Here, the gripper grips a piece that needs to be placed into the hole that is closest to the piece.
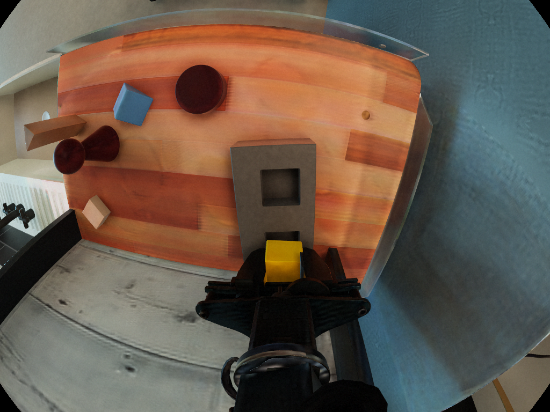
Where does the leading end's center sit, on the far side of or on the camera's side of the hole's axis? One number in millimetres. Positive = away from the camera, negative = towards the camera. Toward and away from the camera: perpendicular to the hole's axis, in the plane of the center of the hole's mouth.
+4.4

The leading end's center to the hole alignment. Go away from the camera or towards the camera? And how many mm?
towards, 4.4 mm

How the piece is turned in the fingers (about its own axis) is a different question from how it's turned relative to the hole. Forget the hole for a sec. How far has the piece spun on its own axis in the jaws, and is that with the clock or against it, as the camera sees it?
5 degrees with the clock

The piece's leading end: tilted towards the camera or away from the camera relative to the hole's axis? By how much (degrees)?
0°

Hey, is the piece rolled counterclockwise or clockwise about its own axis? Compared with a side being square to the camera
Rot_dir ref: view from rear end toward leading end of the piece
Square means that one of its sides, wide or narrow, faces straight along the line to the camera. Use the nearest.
clockwise

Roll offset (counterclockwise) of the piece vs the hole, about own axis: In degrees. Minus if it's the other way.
-5

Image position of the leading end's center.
(283, 254)

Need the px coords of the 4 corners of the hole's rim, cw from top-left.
(264, 232), (300, 231), (299, 259), (266, 260)

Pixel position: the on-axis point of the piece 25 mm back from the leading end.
(283, 273)

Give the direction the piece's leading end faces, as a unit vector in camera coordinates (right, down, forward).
[0.02, -0.42, 0.91]

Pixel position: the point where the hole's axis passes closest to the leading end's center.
(282, 249)

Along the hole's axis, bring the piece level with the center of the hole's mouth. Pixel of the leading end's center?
(283, 250)

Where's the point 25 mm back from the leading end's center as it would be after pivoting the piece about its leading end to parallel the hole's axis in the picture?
(283, 273)
